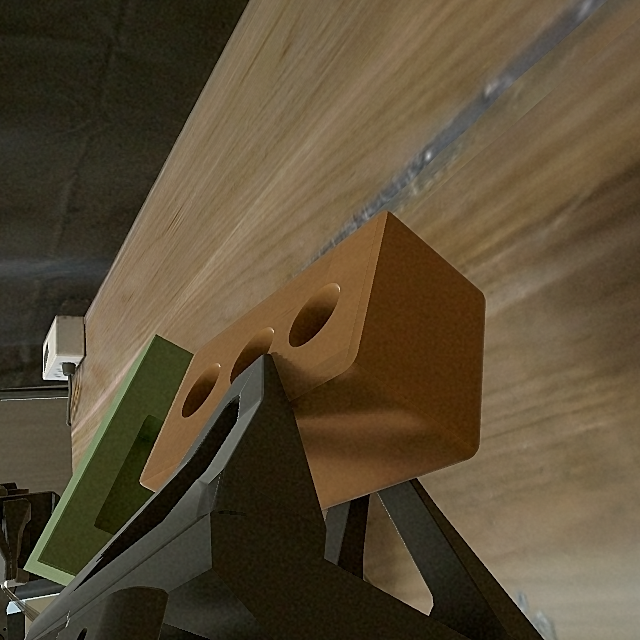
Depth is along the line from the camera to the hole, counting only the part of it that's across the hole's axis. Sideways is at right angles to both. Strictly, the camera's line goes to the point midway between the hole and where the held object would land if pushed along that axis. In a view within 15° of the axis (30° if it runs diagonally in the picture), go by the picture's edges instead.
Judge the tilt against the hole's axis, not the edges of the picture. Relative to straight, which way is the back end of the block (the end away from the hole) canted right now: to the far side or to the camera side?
Far side

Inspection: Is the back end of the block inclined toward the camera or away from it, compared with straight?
The back end is inclined 11.5° away from the camera.

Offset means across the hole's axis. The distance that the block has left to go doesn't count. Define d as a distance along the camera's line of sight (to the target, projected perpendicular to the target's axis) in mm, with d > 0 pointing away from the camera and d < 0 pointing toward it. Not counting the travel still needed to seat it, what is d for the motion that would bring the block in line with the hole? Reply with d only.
15

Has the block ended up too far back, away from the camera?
No

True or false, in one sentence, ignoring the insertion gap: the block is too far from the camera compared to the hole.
False, it is not too far from the camera.
